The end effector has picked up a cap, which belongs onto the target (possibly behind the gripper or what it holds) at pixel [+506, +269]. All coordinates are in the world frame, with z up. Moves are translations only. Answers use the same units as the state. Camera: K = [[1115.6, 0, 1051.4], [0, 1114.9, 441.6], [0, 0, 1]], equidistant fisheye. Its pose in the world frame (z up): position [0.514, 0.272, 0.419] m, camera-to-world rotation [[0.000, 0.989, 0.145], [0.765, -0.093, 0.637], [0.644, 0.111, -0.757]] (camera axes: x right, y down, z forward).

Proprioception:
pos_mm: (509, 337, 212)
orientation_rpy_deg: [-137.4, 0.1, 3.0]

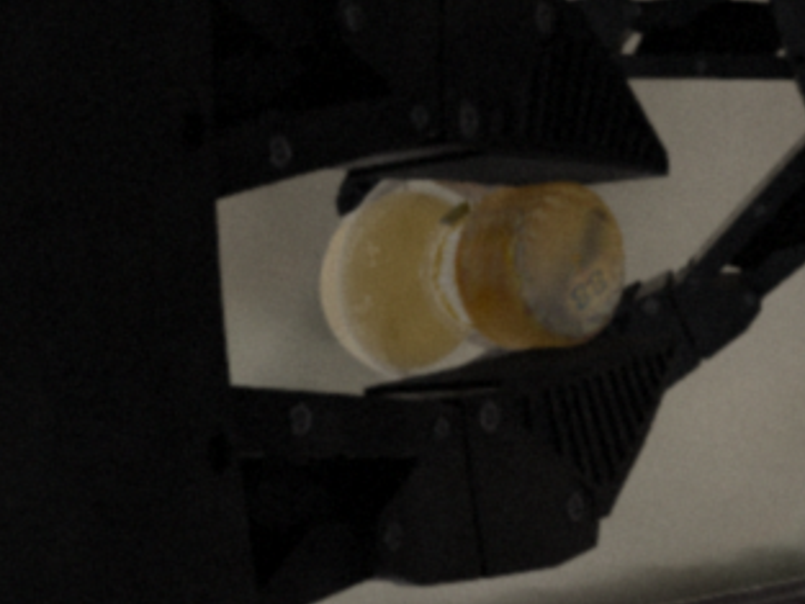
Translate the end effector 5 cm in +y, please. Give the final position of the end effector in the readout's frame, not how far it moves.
(509, 387, 212)

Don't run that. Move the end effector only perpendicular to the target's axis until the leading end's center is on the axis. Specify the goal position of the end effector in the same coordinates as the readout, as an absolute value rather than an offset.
(509, 337, 212)

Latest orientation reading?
[-137.4, 0.1, 3.0]
